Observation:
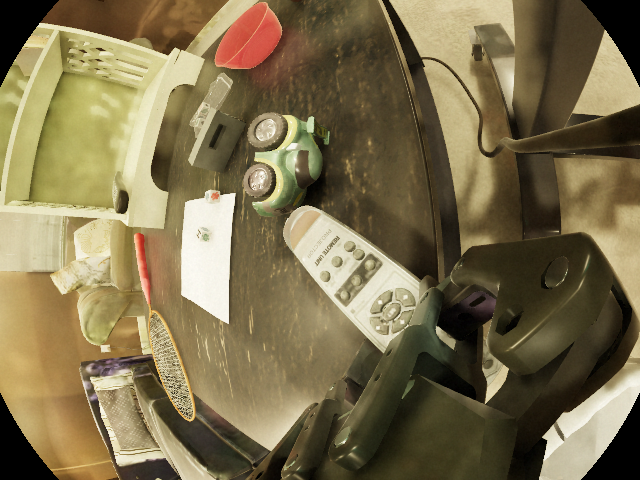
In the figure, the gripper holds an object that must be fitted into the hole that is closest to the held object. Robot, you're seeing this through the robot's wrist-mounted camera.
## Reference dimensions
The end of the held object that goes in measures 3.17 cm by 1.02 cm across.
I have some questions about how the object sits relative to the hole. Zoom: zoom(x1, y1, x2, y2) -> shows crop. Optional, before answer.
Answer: zoom(50, 30, 400, 380)
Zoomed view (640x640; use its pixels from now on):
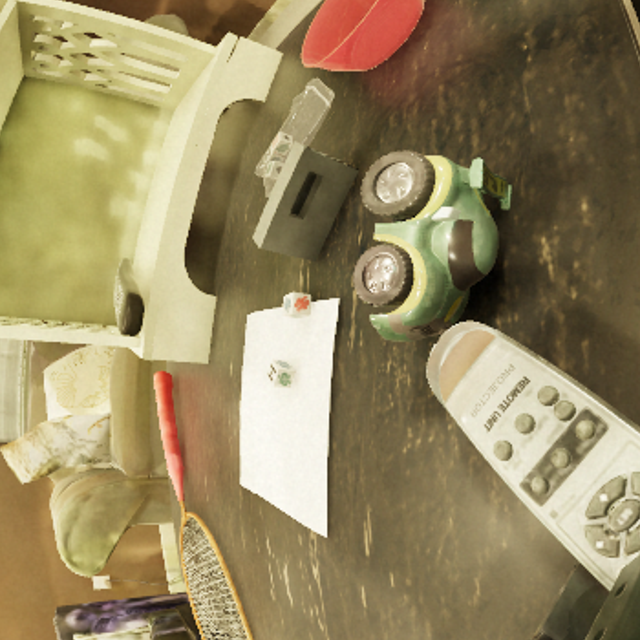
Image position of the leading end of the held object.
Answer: [443, 343]
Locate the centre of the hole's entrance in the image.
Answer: [306, 195]
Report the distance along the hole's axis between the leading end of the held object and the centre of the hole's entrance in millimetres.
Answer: Unclear from this far: roughly 165 to 199 mm. A closer look would help.
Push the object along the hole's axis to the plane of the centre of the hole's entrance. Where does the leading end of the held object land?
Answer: [290, 203]
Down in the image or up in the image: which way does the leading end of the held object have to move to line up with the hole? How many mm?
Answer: Up, 1 mm
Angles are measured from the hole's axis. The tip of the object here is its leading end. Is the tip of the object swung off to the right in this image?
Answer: No.
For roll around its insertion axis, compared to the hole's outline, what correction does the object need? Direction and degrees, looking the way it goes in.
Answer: Counterclockwise 7°
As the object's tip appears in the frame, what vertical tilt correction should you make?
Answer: Tip tilted down
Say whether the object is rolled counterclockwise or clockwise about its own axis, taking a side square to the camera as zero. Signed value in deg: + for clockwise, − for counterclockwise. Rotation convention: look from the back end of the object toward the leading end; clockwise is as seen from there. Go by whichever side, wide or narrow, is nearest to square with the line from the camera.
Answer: -13
